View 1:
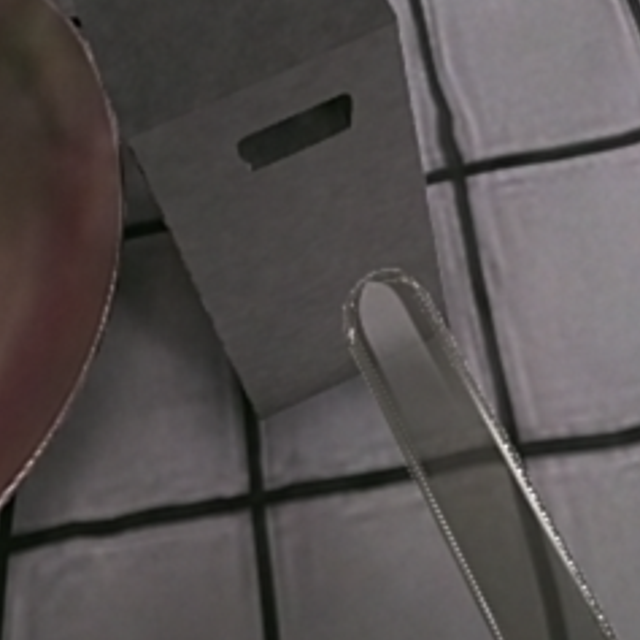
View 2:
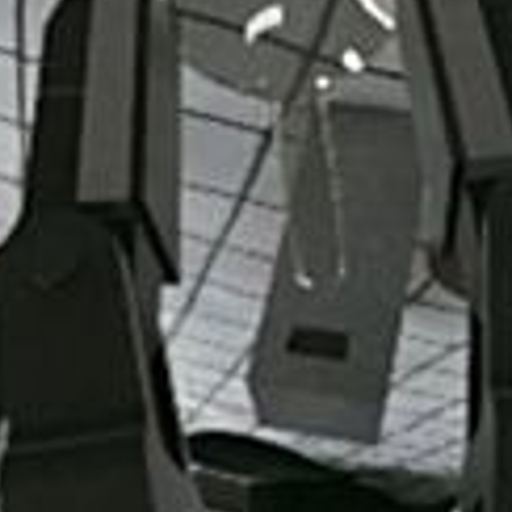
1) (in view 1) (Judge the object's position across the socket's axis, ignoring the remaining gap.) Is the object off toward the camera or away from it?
away
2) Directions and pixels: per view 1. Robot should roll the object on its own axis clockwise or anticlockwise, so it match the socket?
clockwise
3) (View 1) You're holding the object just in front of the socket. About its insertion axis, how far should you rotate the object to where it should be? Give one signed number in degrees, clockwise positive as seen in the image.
+18.6°
